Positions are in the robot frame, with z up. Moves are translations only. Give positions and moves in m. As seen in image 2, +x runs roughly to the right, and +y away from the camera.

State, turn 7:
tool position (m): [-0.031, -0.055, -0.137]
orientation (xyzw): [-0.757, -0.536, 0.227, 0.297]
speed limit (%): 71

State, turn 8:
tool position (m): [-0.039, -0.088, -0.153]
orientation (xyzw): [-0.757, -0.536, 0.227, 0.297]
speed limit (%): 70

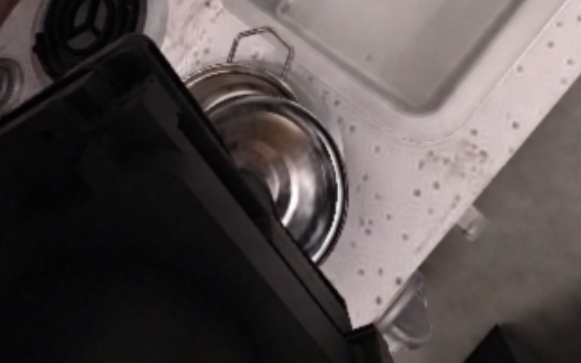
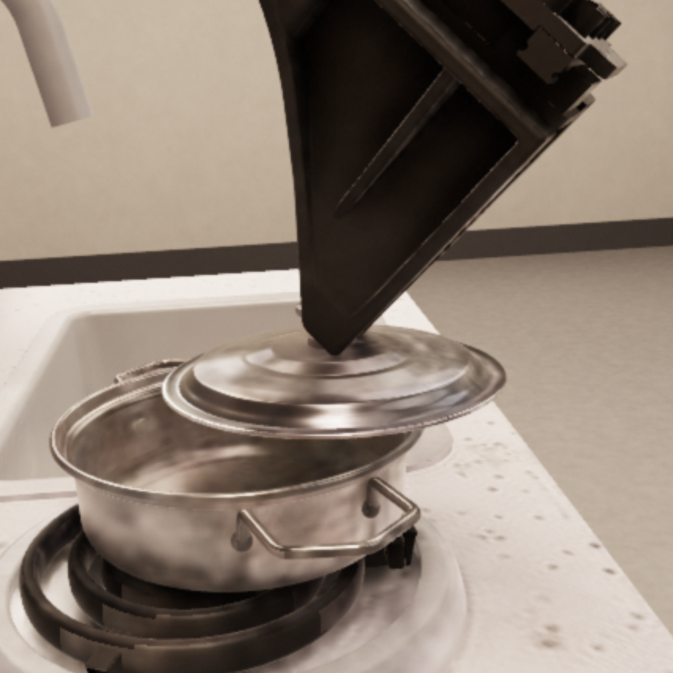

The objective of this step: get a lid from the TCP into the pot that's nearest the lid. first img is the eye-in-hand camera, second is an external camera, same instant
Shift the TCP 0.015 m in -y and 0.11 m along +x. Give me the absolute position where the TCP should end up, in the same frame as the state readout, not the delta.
[0.071, -0.103, -0.153]
